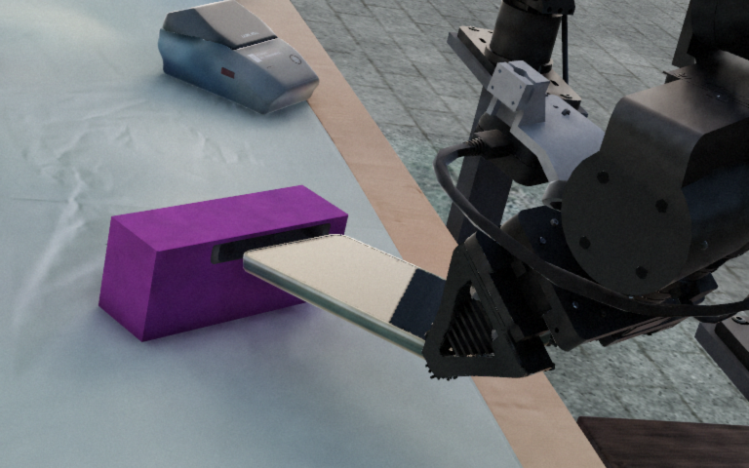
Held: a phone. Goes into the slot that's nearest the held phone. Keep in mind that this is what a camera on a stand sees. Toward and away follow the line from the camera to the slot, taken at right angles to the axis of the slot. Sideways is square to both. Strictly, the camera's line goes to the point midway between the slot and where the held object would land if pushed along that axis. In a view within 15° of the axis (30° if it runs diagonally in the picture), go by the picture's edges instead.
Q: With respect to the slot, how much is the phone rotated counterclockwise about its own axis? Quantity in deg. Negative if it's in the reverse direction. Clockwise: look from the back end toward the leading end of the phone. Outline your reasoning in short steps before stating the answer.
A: Across its leading end, its midline runs from [288, 257] to [290, 241]
Matched to the slot, that would run from [288, 257] to [290, 241]
So it's rolled about 0°
So: 0
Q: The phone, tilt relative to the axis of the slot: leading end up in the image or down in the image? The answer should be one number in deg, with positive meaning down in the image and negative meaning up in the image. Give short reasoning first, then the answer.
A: Leading end at [289, 249]
50 mm back along its center line: [347, 276]
If it were straight, that would be at [345, 288]
The difference has a component of 10.9 px up in the image
At about 1.78 px/mm, that's 10.9 / 1.78 = 6.1 mm
Its back end leans asin(6.1 / 50) = 7° that way, so its leading end points down in the image
So: 7
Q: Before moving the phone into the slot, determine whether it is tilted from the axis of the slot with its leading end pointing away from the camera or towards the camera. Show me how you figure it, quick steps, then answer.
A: If it were straight, the phone would be seen about 50° from end-on
It's seen about 46° from end-on
Its back end leans 50 - 46 = 4° towards the camera, so its leading end points away from the camera
So: away
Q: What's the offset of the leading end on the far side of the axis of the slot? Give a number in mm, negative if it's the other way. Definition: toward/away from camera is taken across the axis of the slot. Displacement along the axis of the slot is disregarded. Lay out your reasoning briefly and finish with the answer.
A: Leading end at [289, 249], slot at [272, 243]
Gap along the axis ≈ 10.1 mm
Pushed straight in, it lands at [278, 241]
Its miss has a component of 4.2 px away from the camera
Scale that way ≈ 1.1 px/mm
Offset = 4.2 / 1.1 = 3.8 mm
So: 3.8
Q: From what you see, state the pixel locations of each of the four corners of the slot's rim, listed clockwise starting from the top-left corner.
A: [220, 245], [324, 224], [321, 241], [217, 262]
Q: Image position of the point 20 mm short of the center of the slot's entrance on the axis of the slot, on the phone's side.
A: [294, 258]
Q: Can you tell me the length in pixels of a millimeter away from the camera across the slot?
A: 1.1
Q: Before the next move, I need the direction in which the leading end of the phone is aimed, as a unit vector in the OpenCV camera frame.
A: [-0.69, -0.29, 0.66]
